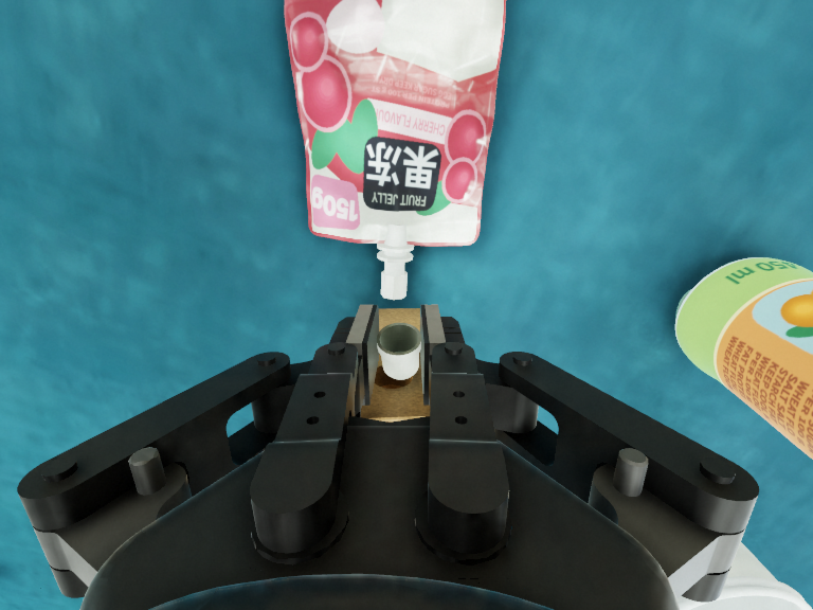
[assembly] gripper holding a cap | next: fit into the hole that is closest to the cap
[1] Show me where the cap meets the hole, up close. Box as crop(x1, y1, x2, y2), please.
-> crop(340, 300, 460, 420)
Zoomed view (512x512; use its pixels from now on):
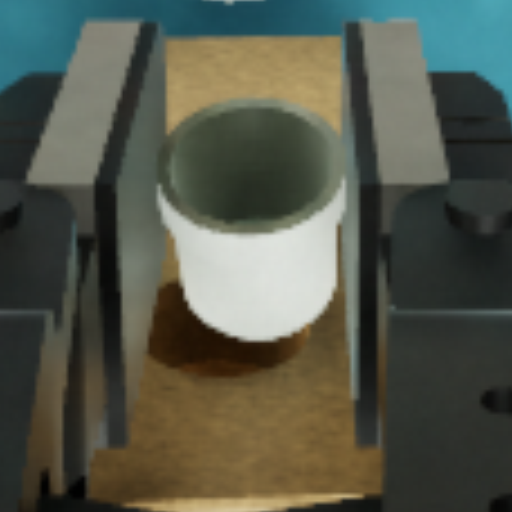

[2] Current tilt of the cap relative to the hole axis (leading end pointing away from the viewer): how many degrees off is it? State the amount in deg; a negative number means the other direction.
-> 17

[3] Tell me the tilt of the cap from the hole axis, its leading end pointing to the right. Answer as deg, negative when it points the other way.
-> 4

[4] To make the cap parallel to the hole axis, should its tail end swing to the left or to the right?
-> Right

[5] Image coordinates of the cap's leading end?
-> (260, 289)

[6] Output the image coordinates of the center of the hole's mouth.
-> (221, 323)

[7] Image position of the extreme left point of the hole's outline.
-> (129, 321)

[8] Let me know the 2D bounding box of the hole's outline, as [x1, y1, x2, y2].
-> [131, 274, 310, 377]

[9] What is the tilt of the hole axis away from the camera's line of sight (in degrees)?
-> 56°

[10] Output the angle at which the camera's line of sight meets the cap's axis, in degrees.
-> 40°

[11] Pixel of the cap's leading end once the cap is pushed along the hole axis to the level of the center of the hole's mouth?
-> (260, 306)

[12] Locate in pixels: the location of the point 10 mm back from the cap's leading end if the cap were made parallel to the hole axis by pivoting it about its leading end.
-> (263, 196)

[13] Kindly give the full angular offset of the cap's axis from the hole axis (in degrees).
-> 18°
